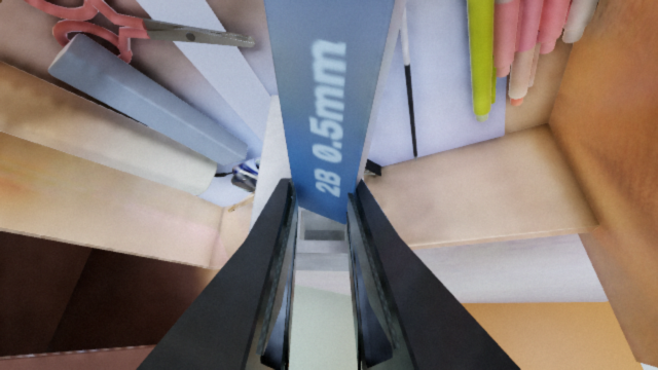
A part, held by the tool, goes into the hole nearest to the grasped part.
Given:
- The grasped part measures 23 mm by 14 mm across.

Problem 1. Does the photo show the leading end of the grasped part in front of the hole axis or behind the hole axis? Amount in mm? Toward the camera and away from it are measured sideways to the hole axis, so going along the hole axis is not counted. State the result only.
behind, 5.2 mm

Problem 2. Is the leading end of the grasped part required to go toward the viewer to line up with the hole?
yes

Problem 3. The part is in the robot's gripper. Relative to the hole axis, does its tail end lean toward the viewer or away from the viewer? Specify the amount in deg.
away, 6°

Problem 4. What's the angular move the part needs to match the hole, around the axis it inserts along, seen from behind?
22 degrees counterclockwise

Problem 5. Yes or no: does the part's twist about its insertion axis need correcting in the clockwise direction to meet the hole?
No

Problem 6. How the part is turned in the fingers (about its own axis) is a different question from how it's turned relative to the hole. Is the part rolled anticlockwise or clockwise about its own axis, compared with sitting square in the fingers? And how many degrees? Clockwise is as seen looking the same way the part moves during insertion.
clockwise, 24°

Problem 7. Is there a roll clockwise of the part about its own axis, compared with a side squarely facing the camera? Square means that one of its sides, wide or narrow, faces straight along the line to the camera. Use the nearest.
yes
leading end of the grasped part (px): (326, 202)
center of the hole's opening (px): (325, 225)
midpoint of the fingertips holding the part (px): (323, 192)
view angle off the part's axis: 30°
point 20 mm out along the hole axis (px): (326, 208)
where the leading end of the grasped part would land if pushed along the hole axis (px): (326, 214)
